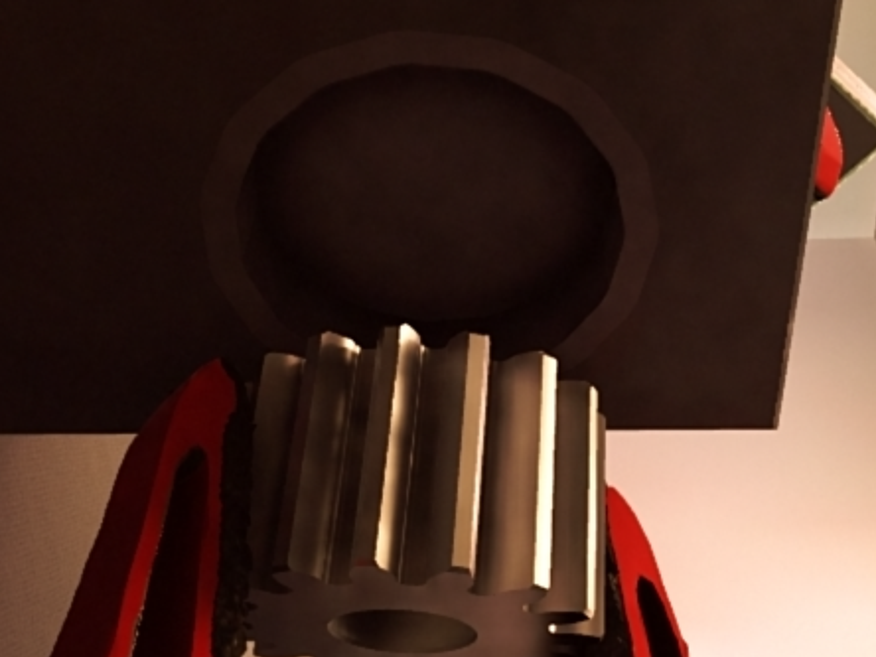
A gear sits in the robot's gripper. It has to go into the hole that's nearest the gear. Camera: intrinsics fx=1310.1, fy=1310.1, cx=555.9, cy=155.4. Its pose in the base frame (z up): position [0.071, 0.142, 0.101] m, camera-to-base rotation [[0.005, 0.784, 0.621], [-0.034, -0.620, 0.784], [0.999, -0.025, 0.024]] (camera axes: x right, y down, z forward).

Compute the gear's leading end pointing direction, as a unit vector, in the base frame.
[-0.27, 0.96, 0.06]
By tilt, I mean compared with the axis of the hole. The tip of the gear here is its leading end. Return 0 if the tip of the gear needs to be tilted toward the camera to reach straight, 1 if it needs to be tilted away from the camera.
1
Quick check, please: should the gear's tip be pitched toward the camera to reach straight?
No
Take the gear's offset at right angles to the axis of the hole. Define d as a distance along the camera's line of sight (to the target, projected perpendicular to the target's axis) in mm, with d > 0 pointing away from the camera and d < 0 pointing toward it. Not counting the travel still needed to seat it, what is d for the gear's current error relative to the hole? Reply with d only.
14.4
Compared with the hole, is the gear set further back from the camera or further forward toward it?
Further back
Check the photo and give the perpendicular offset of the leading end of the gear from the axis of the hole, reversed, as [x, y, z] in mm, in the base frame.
[-14.3, 1.6, 1.0]
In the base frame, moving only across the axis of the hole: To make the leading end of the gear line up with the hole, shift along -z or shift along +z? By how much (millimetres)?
+z, 1.0 mm
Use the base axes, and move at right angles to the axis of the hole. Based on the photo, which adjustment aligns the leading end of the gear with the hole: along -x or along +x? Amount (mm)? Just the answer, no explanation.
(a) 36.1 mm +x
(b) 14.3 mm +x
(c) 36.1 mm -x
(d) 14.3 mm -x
d
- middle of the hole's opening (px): (431, 235)
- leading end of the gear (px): (424, 410)
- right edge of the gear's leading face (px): (603, 424)
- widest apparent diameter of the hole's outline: 389 px
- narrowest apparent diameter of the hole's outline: 315 px
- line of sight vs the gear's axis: 65.3°
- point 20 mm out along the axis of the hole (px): (422, 342)
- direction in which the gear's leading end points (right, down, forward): [0.03, -0.81, 0.59]
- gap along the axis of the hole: 15.0 mm
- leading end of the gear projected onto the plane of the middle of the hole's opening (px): (430, 328)
